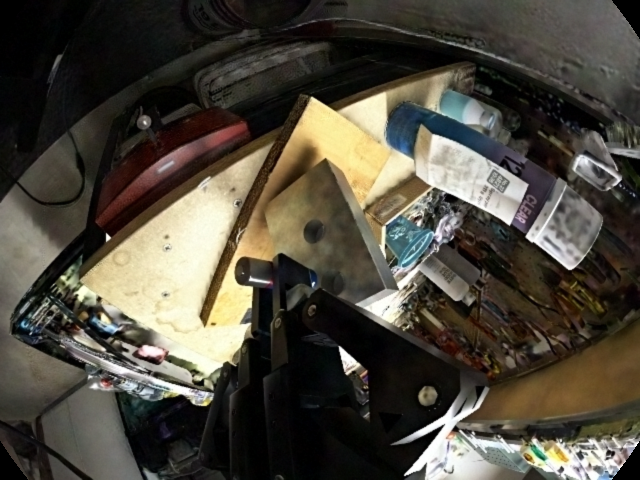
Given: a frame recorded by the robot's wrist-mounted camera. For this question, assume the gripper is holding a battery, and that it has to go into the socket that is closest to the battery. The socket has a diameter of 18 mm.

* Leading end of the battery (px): (308, 280)
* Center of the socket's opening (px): (332, 283)
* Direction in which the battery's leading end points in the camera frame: [0.61, 0.20, 0.76]
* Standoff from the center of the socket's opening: 19.0 mm
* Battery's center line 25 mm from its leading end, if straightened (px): (280, 276)
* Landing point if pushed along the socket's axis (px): (326, 282)
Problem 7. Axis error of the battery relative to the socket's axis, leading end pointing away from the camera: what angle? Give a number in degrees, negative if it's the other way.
-4
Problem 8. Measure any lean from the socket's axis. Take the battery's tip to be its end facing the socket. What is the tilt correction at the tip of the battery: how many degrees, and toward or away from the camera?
4° away from the camera
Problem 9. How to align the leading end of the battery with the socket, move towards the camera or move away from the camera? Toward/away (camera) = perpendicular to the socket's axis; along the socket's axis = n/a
Towards
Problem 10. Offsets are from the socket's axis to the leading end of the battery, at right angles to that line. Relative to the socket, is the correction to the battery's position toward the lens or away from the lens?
Toward the lens
